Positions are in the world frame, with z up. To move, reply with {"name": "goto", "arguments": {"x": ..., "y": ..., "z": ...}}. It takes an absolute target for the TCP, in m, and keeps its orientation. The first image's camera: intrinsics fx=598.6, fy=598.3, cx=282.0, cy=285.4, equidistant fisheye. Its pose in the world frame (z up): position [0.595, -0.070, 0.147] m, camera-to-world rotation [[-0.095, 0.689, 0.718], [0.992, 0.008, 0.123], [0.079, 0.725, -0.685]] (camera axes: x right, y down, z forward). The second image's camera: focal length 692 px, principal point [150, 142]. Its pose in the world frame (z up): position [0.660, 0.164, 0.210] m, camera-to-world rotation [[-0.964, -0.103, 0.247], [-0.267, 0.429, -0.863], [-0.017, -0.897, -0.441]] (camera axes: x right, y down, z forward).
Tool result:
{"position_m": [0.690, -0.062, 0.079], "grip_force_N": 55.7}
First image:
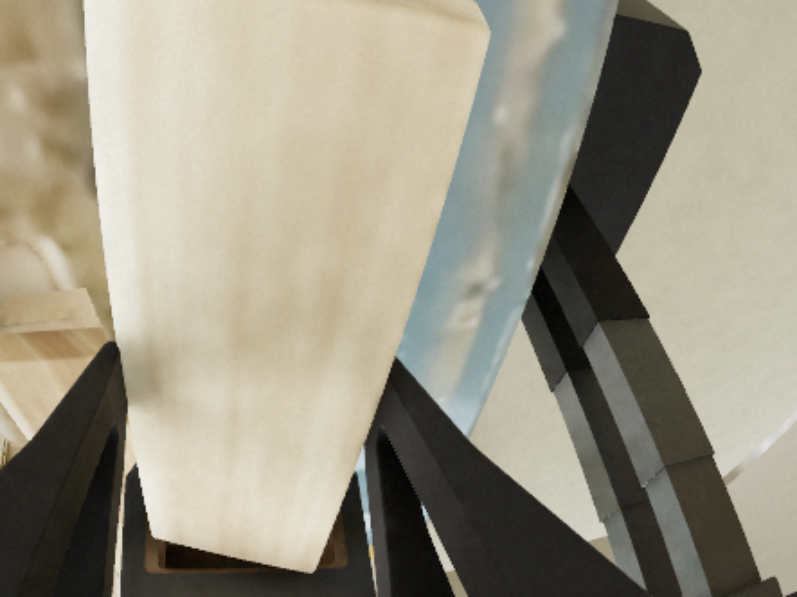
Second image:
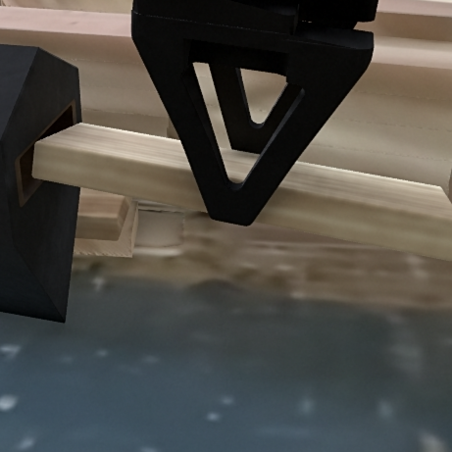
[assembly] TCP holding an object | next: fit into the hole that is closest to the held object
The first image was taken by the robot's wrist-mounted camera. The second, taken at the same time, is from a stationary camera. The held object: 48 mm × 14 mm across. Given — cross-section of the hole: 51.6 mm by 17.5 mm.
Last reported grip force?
55.7 N
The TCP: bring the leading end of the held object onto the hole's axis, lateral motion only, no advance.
{"name": "goto", "arguments": {"x": 0.690, "y": -0.059, "z": 0.079}}
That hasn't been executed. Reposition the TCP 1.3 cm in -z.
{"name": "goto", "arguments": {"x": 0.690, "y": -0.062, "z": 0.066}}
